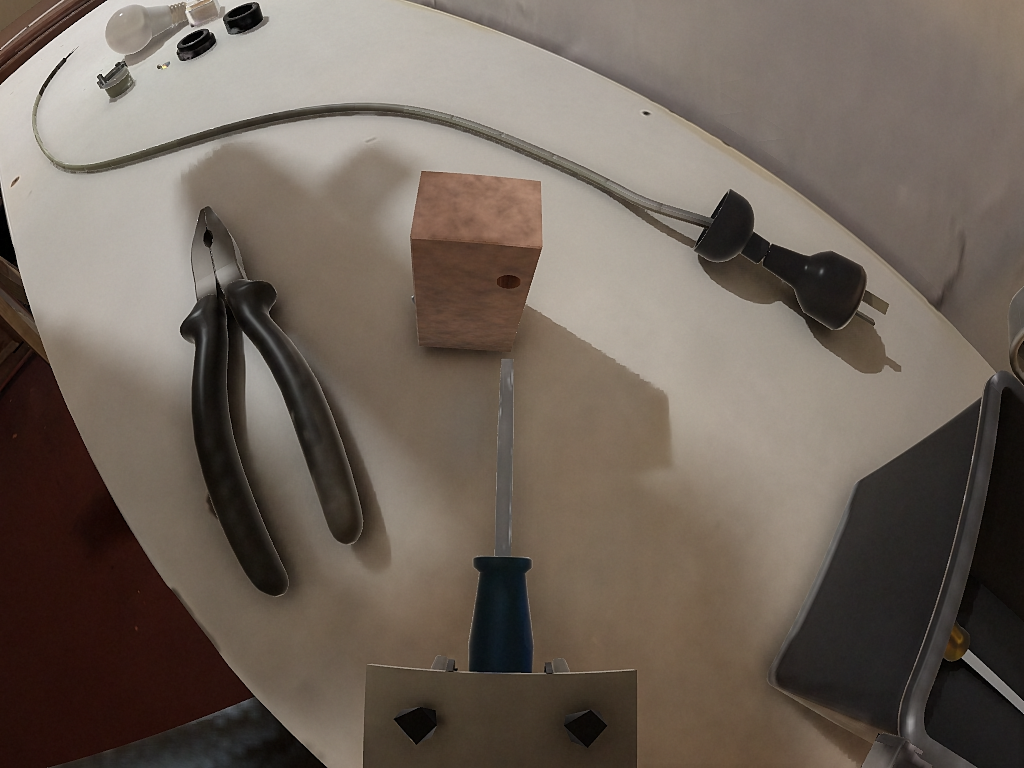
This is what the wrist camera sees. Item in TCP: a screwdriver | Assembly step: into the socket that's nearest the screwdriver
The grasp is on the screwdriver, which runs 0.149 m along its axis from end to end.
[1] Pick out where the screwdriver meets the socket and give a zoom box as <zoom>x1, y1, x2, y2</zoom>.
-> <zoom>350, 230, 590, 470</zoom>
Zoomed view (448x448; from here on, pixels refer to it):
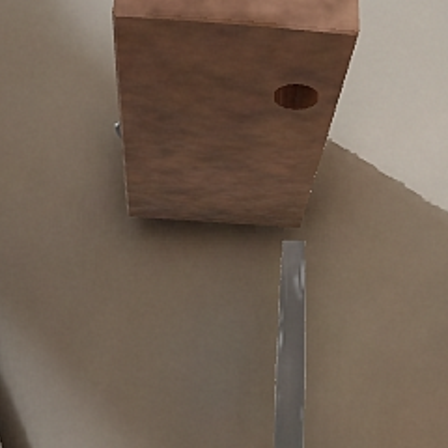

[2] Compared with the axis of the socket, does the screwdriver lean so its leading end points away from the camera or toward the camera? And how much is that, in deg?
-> Toward, 1°

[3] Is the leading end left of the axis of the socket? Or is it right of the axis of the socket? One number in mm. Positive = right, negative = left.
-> 0

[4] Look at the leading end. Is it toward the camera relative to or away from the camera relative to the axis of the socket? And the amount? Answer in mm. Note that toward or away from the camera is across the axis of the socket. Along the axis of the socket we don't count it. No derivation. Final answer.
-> Away, 6 mm

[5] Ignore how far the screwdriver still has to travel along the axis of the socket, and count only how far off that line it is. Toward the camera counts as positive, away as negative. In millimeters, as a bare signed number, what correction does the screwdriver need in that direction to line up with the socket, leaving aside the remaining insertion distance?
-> 6

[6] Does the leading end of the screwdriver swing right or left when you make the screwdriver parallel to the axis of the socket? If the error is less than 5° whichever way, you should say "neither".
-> neither

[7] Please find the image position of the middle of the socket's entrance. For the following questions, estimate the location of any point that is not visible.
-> (296, 97)

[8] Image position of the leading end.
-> (293, 241)

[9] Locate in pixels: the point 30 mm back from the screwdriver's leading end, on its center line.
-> (289, 401)

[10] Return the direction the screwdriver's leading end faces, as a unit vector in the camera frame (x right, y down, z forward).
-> [0.02, -0.93, 0.36]

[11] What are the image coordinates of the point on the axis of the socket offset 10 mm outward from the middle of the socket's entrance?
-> (295, 141)

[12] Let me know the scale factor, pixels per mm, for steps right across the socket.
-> 5.3

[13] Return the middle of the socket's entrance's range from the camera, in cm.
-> 17.8 cm

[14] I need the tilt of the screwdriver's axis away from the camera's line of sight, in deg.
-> 66°

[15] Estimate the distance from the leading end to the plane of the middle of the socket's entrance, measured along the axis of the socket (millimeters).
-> 27 mm

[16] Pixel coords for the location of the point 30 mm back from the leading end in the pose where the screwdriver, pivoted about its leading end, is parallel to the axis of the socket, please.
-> (290, 400)

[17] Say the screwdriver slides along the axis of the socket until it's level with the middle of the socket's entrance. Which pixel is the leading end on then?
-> (296, 114)

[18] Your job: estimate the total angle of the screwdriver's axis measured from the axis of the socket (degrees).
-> 1°
